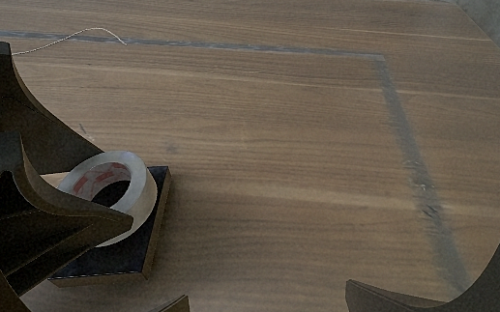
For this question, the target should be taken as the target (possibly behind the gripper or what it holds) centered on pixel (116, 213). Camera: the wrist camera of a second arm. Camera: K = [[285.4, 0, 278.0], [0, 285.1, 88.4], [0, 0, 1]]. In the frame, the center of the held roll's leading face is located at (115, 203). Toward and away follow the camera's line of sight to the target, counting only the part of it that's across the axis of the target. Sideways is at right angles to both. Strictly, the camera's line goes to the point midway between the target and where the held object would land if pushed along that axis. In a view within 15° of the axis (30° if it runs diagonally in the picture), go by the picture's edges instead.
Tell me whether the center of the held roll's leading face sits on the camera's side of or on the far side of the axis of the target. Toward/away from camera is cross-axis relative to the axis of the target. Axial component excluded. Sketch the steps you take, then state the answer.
Bottom at (115, 203), target at (116, 213)
Gap along the axis ≈ 10.3 mm
Pushed straight on, it lands at (119, 209)
Its miss has a component of 1.8 px away from the camera
Scale that way ≈ 0.96 px/mm
Offset = 1.8 / 0.96 = 1.9 mm
So: far side
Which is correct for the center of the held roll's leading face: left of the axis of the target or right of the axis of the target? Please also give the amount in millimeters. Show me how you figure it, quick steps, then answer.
Bottom at (115, 203), target at (116, 213)
Gap along the axis ≈ 10.3 mm
Pushed straight on, it lands at (119, 209)
Its miss has a component of 4.6 px right
Scale that way ≈ 1.45 px/mm
Offset = 4.6 / 1.45 = 3.2 mm
So: right, 3.2 mm
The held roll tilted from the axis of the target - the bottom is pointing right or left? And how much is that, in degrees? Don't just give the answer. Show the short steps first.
Bottom at (115, 203)
20 mm back along its center line: (105, 191)
If it were straight, that would be at (106, 190)
The difference has a component of 1.7 px left
At about 1.56 px/mm, that's 1.7 / 1.56 = 1.1 mm
Its back end leans asin(1.1 / 20) = 3° that way, so its bottom points right
So: right, 3°
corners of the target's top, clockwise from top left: (97, 168), (168, 165), (141, 273), (45, 280)
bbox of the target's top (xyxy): [45, 165, 168, 280]
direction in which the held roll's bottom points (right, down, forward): [0.01, 0.74, 0.68]
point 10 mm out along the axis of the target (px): (112, 207)
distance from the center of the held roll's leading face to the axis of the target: 3.7 mm
